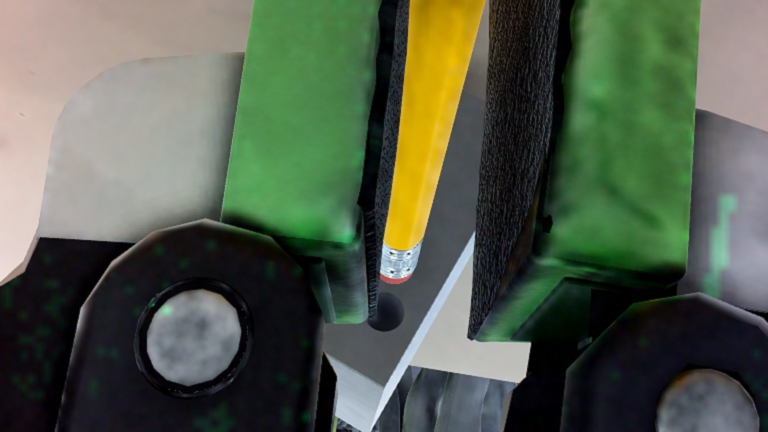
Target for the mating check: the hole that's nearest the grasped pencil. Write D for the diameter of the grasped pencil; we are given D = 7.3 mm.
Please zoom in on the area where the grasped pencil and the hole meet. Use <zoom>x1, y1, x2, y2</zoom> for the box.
<zoom>250, 170, 490, 410</zoom>
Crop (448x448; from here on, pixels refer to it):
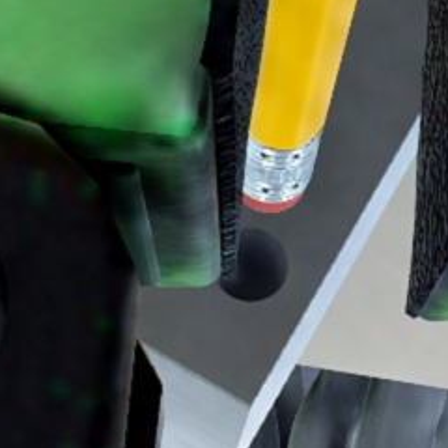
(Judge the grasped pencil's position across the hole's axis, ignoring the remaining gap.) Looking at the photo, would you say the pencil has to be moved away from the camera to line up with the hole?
Yes
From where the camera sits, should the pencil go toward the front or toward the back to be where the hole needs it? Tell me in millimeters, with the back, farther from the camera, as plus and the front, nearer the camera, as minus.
+2.0 mm
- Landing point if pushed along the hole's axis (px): (244, 281)
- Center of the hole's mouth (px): (250, 264)
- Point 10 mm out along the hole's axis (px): (257, 235)
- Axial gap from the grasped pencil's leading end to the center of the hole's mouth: 0.0309 m
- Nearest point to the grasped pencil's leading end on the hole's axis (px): (275, 162)
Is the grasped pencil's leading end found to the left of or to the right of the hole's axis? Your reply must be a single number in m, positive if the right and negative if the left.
-0.0001
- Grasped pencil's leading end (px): (269, 182)
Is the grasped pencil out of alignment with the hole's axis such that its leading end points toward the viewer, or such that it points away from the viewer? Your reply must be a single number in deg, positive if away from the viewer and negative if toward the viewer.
0
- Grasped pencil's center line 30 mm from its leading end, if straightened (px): (303, 39)
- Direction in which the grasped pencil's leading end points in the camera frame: [-0.06, 0.41, 0.91]
